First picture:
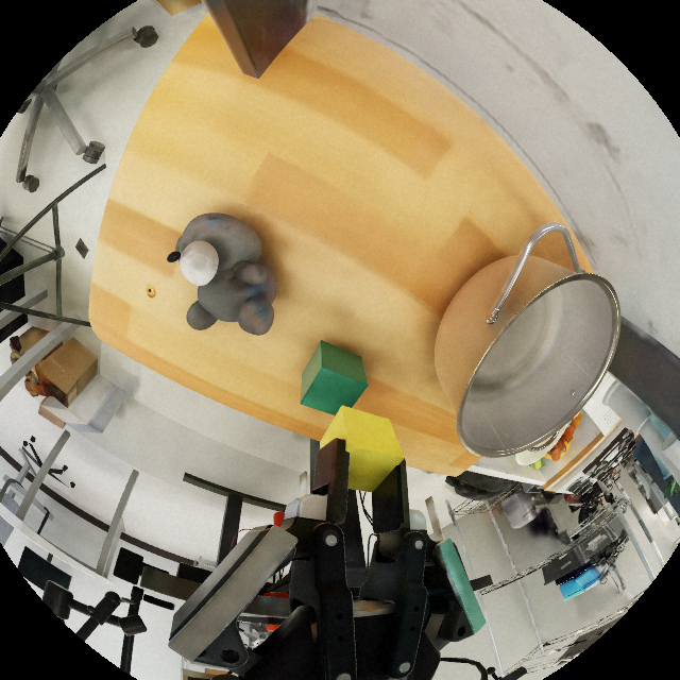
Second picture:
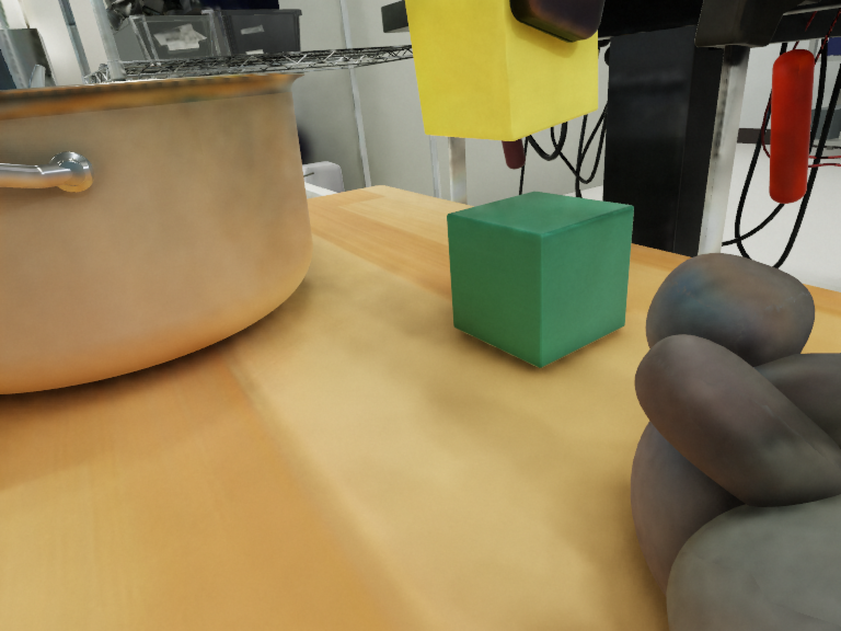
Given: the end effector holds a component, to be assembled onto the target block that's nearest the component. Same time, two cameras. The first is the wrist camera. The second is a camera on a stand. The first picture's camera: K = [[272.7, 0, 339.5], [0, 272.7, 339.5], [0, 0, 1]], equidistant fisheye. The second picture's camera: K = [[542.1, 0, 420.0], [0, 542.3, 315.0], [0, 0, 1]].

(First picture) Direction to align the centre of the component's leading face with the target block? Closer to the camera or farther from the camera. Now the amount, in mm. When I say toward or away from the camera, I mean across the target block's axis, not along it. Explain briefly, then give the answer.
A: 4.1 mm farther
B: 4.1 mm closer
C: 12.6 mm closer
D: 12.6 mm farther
The first picture: leading end at [354, 431], target block at [333, 395]
The second picture: leading end at [509, 123], target block at [537, 209]
Let g be the gap along the axis, d the offset away from the first picture's camera, and s the offset to the right in the first picture
s ≈ 8.8 mm
In the first picture it looks 20.7 mm out along the axis: 0.67 g + 0.74 d - 0.03 s = 20.7
In the second picture it looks 20.1 mm out along the axis: 0.97 g + 0.23 d + 0.04 s = 20.1
Solving: g = 17.4 mm, d = 12.6 mm
Answer: C

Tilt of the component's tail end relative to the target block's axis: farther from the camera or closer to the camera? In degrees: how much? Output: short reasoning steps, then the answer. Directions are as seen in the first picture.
If it were straight, the component would be seen about 50° from end-on
It's seen about 44° from end-on
Its tail end leans 50 - 44 = 6° closer to the camera, so its leading end points farther from the camera
Answer: 6 deg closer

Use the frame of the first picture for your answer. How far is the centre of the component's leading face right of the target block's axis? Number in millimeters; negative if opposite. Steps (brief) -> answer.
Leading end at [354, 431], target block at [333, 395]
Gap along the axis ≈ 17.3 mm
Pushed straight on, it lands at [350, 409]
Its miss has a component of 15.4 px right
Scale that way ≈ 1.74 px/mm
Offset = 15.4 / 1.74 = 8.9 mm
Answer: 8.9

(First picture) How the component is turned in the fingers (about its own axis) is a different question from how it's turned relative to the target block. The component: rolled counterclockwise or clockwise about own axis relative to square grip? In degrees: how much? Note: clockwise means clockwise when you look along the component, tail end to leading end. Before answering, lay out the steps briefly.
Across its leading end, its midline runs from [329, 424] to [376, 437]
Square in the fingers, that would run from [330, 423] to [376, 437]
So it's rolled about 2° counterclockwise
Answer: 2 deg counterclockwise

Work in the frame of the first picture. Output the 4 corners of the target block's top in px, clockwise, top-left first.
[321, 366], [369, 385], [344, 419], [299, 404]

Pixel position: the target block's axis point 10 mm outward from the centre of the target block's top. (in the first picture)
[334, 407]

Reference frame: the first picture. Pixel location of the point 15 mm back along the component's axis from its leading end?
[358, 451]

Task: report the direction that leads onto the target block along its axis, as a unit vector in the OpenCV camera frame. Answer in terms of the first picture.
[-0.07, -0.50, 0.86]

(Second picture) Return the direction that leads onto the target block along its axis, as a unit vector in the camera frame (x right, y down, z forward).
[0.08, 0.91, 0.40]

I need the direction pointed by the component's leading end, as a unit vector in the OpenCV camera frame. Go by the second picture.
[0.16, 0.86, 0.48]

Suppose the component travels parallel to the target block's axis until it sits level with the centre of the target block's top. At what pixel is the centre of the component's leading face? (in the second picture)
[510, 196]

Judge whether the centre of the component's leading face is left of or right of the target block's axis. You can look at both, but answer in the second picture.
Left

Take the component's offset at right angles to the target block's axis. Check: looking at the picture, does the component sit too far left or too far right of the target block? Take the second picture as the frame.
Too far left
